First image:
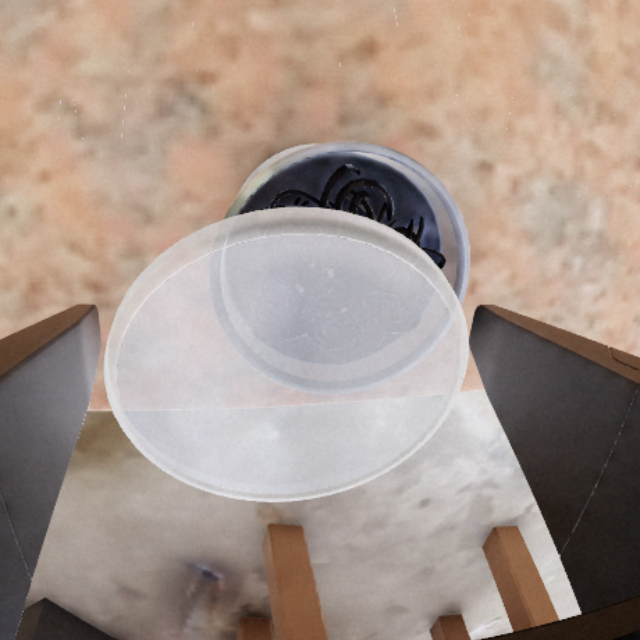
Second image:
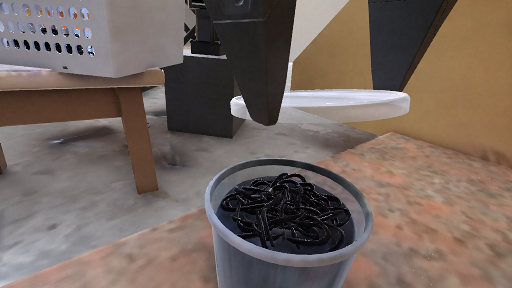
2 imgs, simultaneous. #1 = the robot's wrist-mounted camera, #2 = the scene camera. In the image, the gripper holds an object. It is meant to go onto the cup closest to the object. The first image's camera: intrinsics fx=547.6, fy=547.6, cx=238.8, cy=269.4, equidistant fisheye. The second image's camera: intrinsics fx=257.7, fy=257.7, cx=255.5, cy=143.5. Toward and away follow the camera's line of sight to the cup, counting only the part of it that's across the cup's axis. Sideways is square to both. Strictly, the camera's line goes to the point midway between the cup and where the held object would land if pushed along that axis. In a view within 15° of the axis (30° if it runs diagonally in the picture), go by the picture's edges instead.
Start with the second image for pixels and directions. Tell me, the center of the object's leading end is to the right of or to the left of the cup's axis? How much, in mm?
right, 6 mm

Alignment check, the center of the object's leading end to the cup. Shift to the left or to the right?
left

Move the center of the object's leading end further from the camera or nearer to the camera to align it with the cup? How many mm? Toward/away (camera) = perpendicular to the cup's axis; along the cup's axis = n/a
nearer, 22 mm

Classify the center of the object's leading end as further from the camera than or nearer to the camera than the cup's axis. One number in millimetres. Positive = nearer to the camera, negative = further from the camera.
-22

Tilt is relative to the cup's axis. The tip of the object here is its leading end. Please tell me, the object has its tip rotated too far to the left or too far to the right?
Too far to the right.

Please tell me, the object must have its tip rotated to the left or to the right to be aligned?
To the left.

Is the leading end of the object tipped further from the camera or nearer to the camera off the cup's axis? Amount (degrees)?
nearer, 7°

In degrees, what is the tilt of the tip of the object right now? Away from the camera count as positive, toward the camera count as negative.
-7°
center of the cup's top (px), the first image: [346, 279]
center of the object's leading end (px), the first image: [288, 374]
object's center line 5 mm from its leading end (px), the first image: [290, 389]
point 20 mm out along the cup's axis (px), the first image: [362, 306]
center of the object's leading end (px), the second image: [313, 108]
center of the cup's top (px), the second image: [287, 193]
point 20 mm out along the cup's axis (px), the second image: [292, 157]
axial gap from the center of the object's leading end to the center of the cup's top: 38 mm
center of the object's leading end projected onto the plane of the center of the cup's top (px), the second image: [302, 174]
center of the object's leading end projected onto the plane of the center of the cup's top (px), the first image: [274, 308]

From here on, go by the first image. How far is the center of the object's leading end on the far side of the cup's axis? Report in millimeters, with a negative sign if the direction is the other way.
0
